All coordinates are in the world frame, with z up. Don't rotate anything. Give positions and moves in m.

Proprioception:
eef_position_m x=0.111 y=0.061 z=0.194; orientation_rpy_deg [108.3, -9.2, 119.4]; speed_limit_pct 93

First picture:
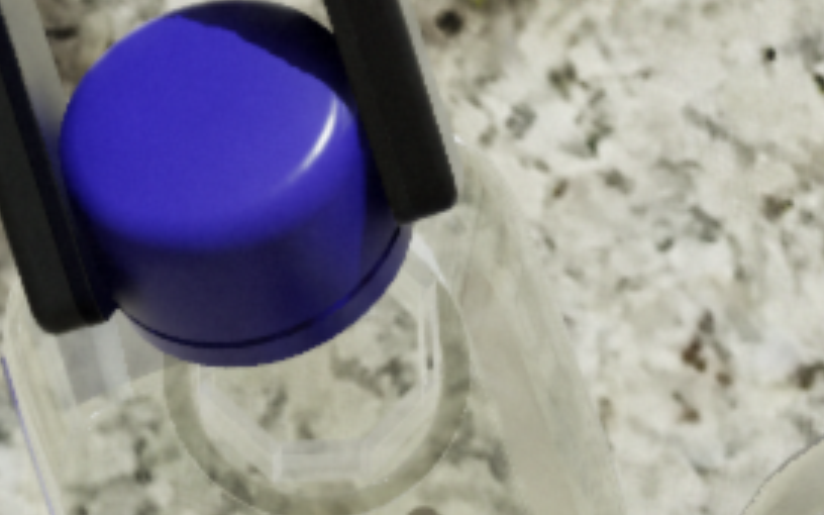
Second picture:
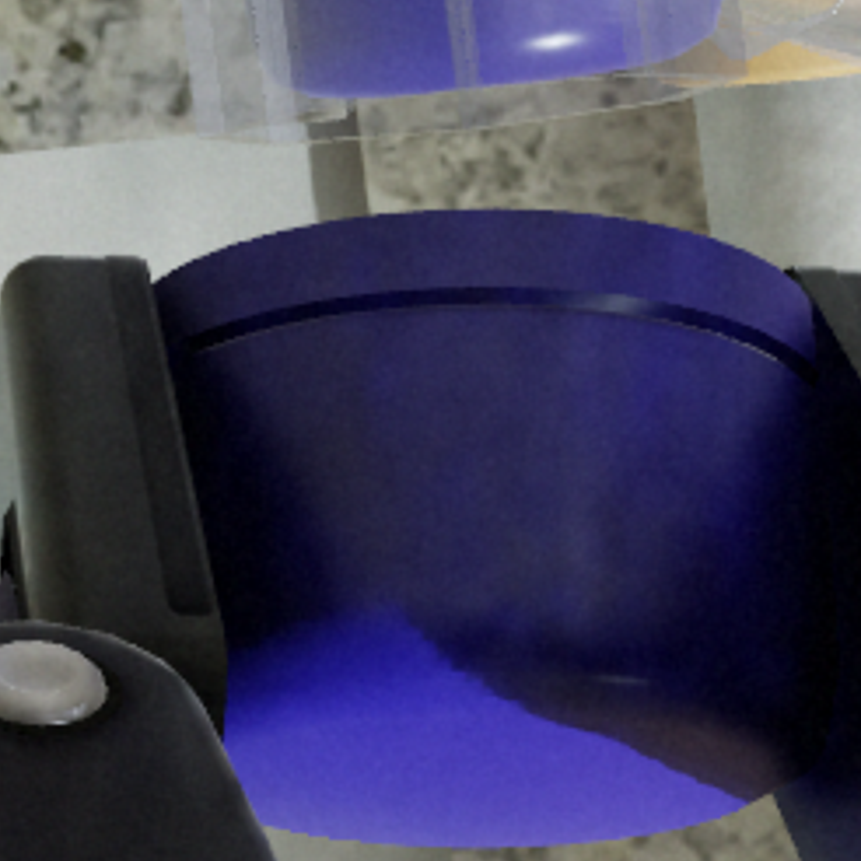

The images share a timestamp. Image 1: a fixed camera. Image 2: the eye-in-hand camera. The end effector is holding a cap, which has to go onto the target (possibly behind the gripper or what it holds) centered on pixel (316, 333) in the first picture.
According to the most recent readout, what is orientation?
[108.3, -9.2, 119.4]
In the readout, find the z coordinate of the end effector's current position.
0.194 m
